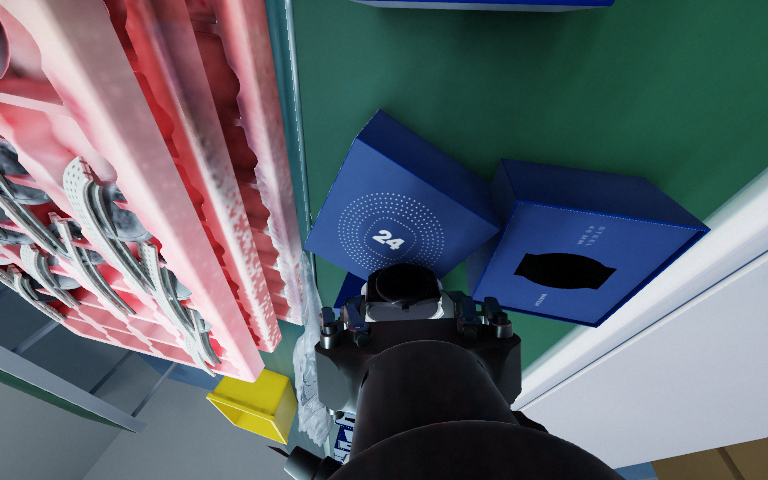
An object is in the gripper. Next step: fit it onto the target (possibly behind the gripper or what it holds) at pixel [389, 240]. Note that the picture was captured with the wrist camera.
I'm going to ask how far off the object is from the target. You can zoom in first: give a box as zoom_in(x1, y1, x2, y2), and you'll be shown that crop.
zoom_in(160, 30, 580, 450)
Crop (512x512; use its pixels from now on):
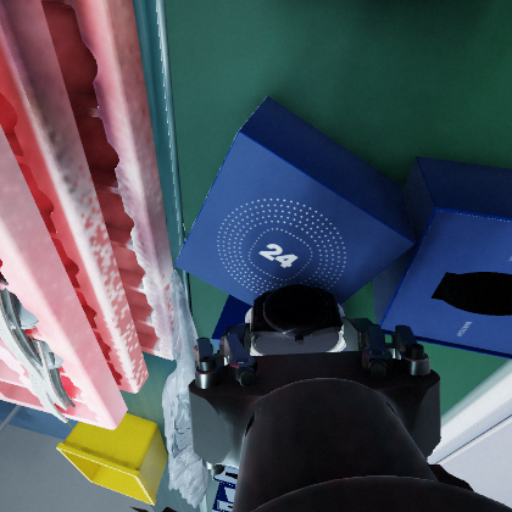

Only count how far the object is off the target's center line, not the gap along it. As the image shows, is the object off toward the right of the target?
Yes

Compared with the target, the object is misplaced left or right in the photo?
Right

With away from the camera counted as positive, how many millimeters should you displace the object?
-19.4 mm

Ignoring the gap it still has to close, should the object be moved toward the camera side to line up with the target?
Yes

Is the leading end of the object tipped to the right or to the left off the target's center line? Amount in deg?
12.7° left

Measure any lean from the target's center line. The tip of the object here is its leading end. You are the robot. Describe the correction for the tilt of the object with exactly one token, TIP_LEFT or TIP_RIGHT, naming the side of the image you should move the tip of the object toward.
TIP_RIGHT

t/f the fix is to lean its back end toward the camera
false

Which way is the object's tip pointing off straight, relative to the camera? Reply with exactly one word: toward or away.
away
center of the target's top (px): [279, 256]
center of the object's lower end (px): [292, 286]
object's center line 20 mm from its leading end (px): [295, 307]
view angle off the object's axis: 45.1°
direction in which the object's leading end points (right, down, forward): [-0.03, -0.63, 0.78]
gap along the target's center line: 7.1 mm
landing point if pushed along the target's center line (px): [294, 279]
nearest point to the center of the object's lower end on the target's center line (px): [277, 262]
